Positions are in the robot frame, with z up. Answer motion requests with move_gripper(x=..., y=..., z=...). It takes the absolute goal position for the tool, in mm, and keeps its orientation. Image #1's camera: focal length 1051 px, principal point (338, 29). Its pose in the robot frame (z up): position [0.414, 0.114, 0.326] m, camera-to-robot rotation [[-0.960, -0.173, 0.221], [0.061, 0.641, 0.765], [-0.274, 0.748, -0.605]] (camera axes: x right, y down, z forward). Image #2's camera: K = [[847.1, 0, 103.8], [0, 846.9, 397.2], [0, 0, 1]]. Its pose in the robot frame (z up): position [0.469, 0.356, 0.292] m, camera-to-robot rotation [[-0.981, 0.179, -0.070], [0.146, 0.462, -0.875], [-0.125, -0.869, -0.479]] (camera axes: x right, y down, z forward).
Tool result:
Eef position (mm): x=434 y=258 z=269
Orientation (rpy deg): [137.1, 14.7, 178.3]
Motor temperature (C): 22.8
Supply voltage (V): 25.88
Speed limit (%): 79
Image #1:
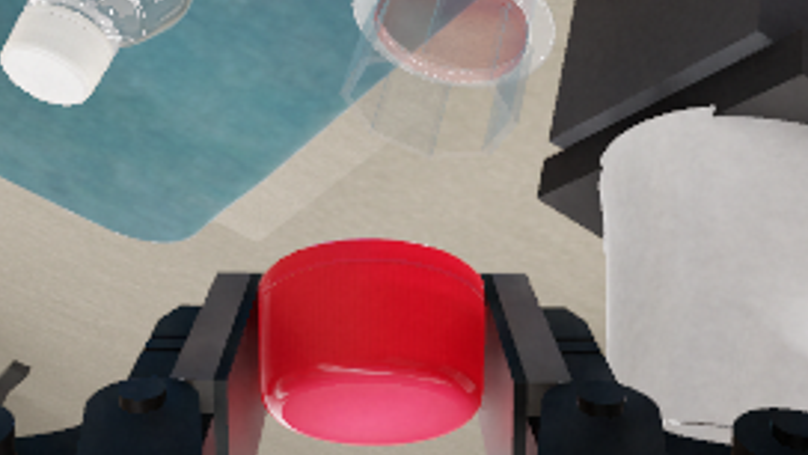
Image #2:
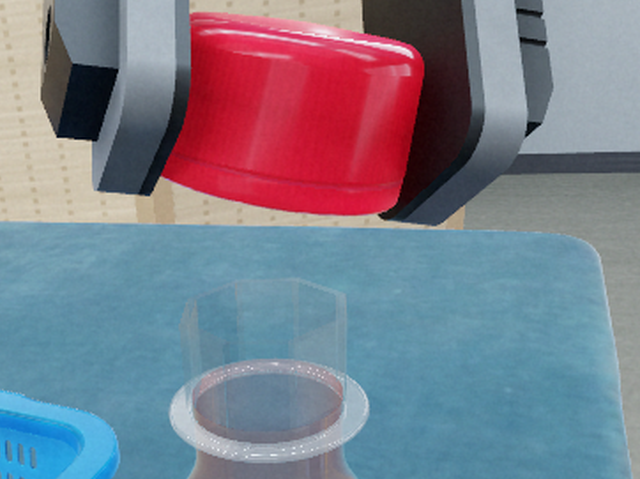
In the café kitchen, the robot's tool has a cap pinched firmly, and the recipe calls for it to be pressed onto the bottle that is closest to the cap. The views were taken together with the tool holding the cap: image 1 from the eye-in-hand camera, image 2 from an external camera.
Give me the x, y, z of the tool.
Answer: x=434 y=258 z=269
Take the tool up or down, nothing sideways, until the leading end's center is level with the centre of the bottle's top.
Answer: move_gripper(x=434, y=258, z=246)
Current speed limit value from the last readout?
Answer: 79%
